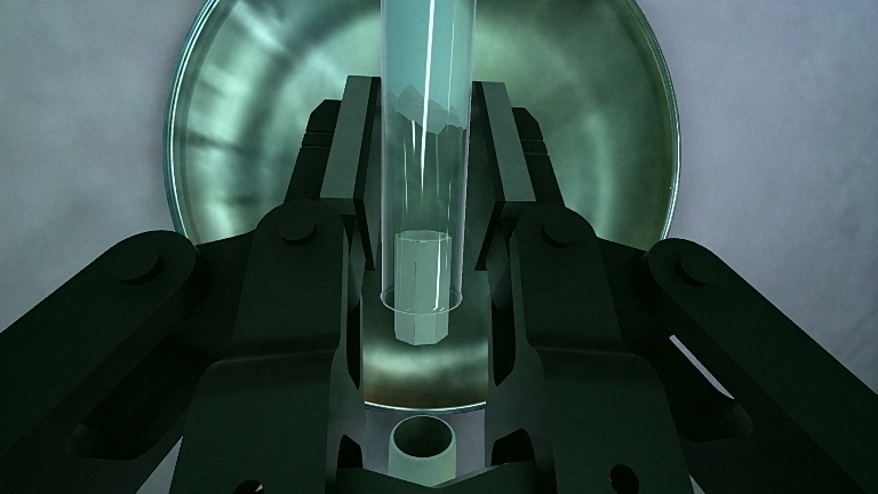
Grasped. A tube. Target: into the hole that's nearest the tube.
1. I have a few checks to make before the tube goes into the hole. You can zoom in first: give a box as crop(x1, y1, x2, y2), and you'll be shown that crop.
crop(140, 104, 530, 494)
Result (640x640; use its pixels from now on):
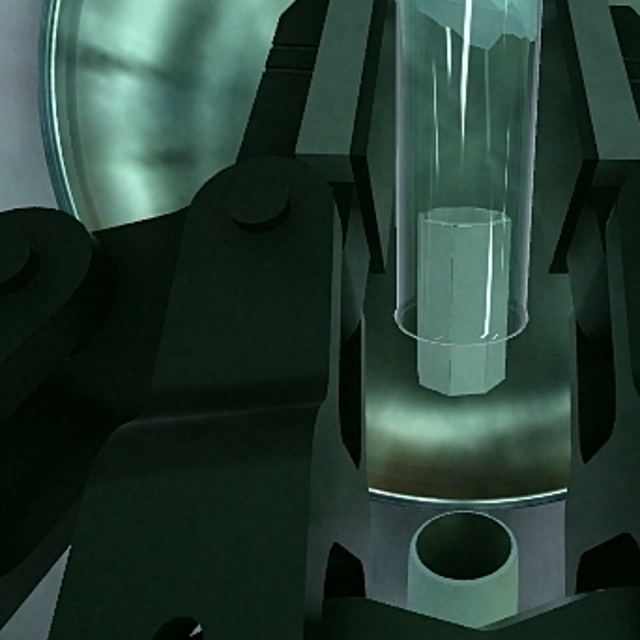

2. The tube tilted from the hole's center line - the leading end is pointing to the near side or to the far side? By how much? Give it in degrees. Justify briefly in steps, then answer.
If it were straight, the tube would be seen about 66° from end-on
It's seen about 63° from end-on
Its rear end leans 66 - 63 = 3° to the near side, so its leading end points to the far side
Answer: far side, 3 degrees

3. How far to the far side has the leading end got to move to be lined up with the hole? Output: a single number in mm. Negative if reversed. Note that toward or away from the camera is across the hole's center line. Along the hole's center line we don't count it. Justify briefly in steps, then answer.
Leading end at [460, 373], hole at [464, 543]
Gap along the axis ≈ 28.9 mm
Pushed straight in, it lands at [456, 533]
Its miss has a component of 10.6 px to the far side
Scale that way ≈ 4.12 px/mm
Offset = 10.6 / 4.12 = 2.6 mm
Answer: -2.6

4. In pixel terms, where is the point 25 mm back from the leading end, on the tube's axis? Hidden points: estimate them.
[463, 223]

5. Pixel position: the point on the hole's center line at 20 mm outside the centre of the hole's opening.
[467, 432]

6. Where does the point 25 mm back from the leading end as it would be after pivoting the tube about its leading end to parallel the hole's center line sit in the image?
[464, 220]
